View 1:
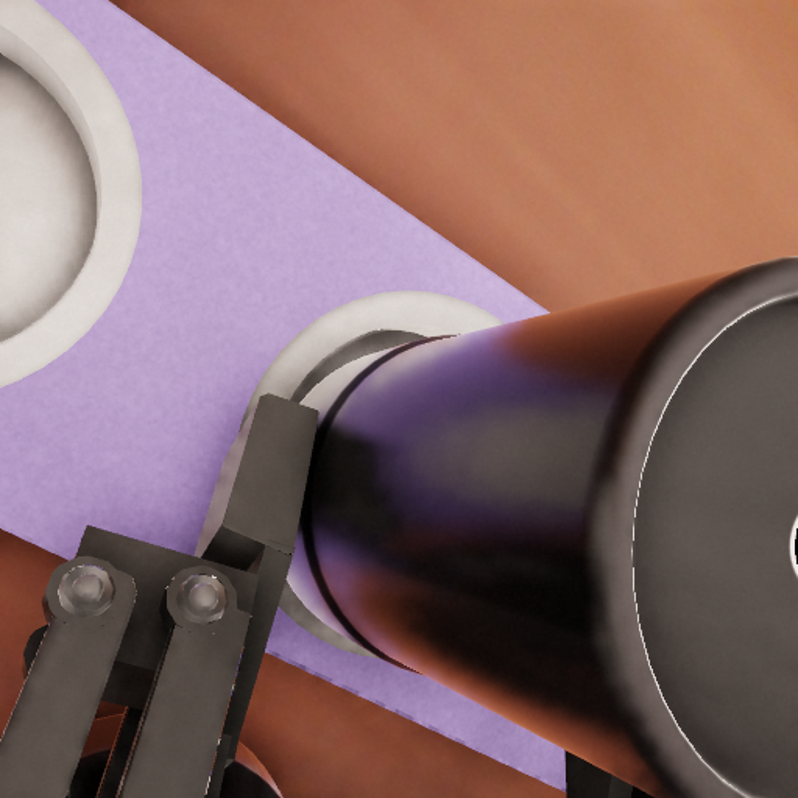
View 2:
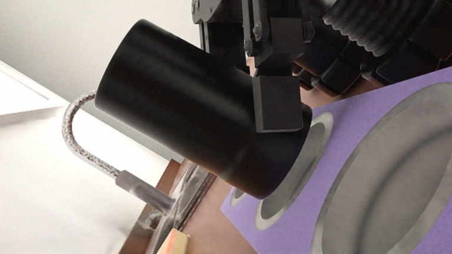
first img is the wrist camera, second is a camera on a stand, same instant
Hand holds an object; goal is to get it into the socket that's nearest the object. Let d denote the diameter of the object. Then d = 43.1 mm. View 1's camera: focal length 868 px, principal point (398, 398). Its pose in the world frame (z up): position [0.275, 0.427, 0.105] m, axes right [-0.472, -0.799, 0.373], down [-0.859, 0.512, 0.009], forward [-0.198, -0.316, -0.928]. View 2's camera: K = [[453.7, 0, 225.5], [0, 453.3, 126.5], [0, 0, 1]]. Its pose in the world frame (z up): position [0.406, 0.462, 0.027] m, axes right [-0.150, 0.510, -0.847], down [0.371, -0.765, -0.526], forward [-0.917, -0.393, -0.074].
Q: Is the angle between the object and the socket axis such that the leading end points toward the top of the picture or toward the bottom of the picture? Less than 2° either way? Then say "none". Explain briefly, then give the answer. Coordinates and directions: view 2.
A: Leading end at (283, 153)
50 mm back along its center line: (175, 93)
If it were straight, that would be at (179, 87)
The difference has a component of 7.2 px toward the bottom of the picture
At about 2.51 px/mm, that's 7.2 / 2.51 = 2.9 mm
Its rear end leans asin(2.9 / 50) = 3° that way, so its leading end points toward the top of the picture
Answer: up
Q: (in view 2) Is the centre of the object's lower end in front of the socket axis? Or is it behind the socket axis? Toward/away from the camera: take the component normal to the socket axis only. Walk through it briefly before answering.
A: View 2: leading end at (283, 153), socket at (291, 169)
View 1: leading end at (410, 497), socket at (416, 474)
Let g be the gap along the axis, d the offset away from view 2's camera, and s the offset downward in view 2
s ≈ -4.3 mm
In view 2 it looks 6.2 mm out along the axis: 0.97 g + 0.24 d = 6.2
In view 1 it looks -0.1 mm out along the axis: 0.4 g + 0.85 d + 0.35 s = -0.1
Solving: g = 6.8 mm, d = -1.5 mm
Answer: in front
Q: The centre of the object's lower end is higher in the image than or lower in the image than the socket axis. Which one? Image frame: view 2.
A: higher
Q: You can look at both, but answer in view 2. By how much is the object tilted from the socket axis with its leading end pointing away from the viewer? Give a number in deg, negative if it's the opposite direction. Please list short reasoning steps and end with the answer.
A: If it were straight, the object would be seen about 78° from end-on
It's seen about 76° from end-on
Its rear end leans 78 - 76 = 2° toward the viewer, so its leading end points away from the viewer
Answer: 2
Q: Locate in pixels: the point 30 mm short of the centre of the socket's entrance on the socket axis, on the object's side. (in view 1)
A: (511, 496)
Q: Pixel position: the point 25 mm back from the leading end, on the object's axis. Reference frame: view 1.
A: (492, 506)
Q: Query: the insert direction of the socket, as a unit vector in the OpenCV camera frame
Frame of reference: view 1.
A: [-0.37, -0.01, 0.93]
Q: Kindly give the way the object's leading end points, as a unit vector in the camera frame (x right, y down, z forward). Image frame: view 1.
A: [-0.38, 0.06, 0.92]
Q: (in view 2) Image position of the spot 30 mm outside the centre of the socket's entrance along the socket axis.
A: (230, 131)
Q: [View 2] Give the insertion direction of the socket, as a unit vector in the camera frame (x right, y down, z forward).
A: [0.85, 0.53, 0.07]
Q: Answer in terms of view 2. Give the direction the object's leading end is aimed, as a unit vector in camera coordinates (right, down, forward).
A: [0.87, 0.48, 0.11]
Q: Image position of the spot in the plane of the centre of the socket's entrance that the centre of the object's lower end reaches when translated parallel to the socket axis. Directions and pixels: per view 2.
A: (297, 161)
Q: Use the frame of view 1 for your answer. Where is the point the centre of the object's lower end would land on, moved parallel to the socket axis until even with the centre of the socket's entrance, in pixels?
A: (393, 492)
